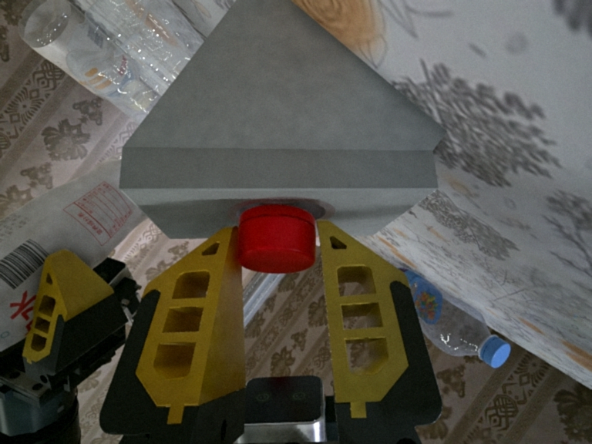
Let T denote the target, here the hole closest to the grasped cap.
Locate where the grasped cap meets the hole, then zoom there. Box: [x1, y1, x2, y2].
[200, 130, 370, 300]
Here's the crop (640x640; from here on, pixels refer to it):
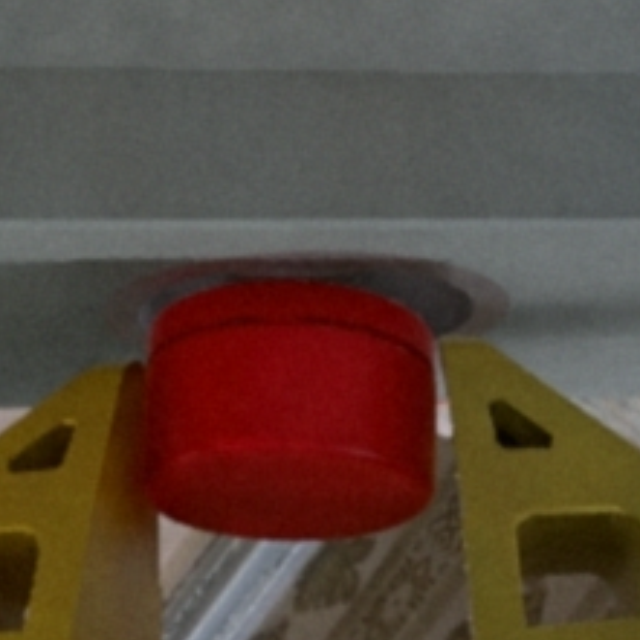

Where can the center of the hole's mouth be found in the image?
[304, 318]

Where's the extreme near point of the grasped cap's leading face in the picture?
[289, 278]

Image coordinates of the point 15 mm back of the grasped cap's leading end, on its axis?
[286, 484]

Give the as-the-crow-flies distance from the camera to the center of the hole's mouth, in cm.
14.3 cm

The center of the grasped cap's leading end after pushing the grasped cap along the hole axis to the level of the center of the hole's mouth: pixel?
[290, 319]

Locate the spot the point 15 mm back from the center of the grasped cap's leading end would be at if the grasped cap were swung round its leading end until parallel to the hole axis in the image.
[295, 490]

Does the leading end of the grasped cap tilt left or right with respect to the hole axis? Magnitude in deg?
Right, 3°

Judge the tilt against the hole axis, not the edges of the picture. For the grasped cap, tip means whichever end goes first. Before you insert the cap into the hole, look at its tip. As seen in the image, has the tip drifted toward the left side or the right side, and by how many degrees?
The right side, 3 degrees

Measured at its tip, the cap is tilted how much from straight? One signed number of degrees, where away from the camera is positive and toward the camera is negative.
+10°

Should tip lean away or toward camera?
toward
